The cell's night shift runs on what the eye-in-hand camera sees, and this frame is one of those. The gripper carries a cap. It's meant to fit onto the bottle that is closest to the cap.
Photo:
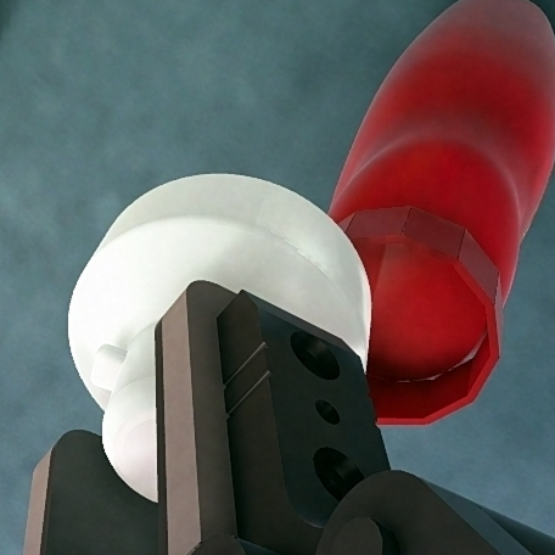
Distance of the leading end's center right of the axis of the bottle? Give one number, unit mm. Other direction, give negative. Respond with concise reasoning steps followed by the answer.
Leading end at (229, 300), bottle at (385, 335)
Gap along the axis ≈ 18.2 mm
Pushed straight on, it lands at (261, 252)
Its miss has a component of 147.9 px left
Scale that way ≈ 6.06 px/mm
Offset = 147.9 / 6.06 = 24.4 mm
Answer: -24.4
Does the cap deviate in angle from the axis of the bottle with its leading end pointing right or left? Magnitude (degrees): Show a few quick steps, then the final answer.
Leading end at (229, 300)
10 mm back along its center line: (217, 336)
If it were straight, that would be at (209, 330)
The difference has a component of 9.7 px right
At about 7.04 px/mm, that's 9.7 / 7.04 = 1.4 mm
Its back end leans asin(1.4 / 10) = 8° that way, so its leading end points left
Answer: left, 8°
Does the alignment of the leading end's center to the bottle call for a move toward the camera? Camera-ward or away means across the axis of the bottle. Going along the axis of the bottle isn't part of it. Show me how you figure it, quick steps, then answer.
Leading end at (229, 300), bottle at (385, 335)
Gap along the axis ≈ 18.2 mm
Pushed straight on, it lands at (261, 252)
Its miss has a component of 22.7 px toward the camera
Scale that way ≈ 5.28 px/mm
Offset = 22.7 / 5.28 = 4.3 mm
Answer: no
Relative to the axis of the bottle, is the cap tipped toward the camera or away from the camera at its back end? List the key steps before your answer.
If it were straight, the cap would be seen about 32° from end-on
It's seen about 34° from end-on
Its back end leans 34 - 32 = 2° away from the camera, so its leading end points toward the camera
Answer: away
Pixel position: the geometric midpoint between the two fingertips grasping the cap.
(178, 440)
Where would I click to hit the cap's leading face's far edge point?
(188, 398)
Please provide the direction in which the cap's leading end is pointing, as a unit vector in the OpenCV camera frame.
[0.23, -0.51, 0.83]
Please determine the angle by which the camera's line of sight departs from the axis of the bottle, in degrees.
29°
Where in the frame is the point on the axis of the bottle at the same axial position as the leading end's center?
(367, 392)
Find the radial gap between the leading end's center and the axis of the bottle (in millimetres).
24.8 mm
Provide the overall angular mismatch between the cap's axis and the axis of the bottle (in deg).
8°
